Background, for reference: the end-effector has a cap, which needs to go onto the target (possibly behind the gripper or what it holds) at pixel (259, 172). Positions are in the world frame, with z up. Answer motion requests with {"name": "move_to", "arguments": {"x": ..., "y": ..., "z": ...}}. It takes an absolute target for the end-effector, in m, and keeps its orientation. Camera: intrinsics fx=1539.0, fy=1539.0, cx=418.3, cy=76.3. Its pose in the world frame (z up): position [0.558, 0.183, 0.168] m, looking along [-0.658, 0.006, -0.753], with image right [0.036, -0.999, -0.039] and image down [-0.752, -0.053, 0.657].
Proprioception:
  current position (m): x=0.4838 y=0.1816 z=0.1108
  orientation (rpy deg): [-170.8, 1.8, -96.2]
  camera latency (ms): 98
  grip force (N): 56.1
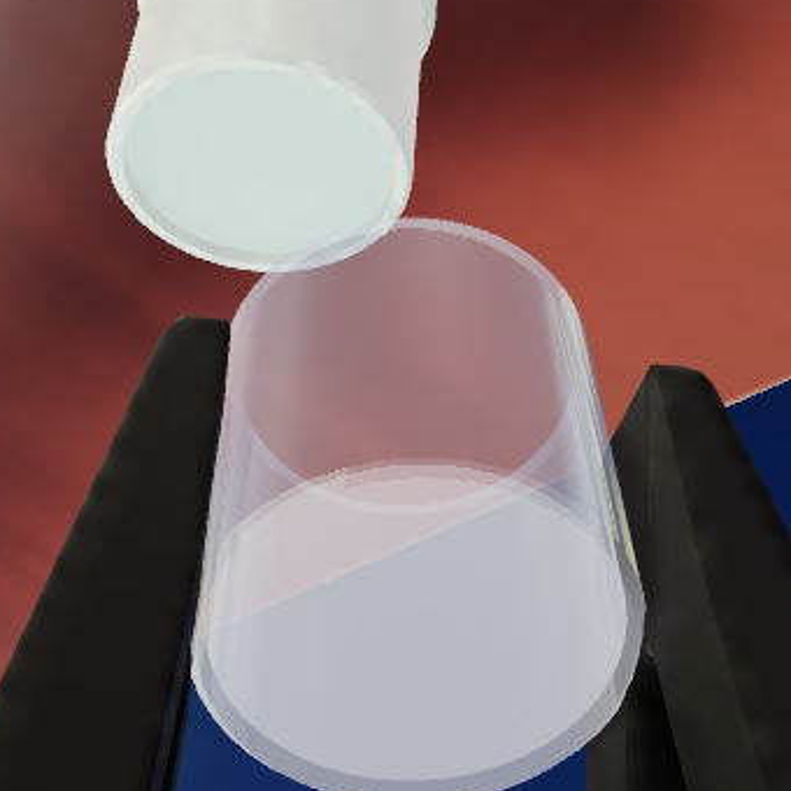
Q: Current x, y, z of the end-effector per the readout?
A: x=0.4838 y=0.1816 z=0.1108

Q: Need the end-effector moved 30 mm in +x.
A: {"name": "move_to", "arguments": {"x": 0.5138, "y": 0.1816, "z": 0.1108}}

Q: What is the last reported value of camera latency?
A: 98 ms
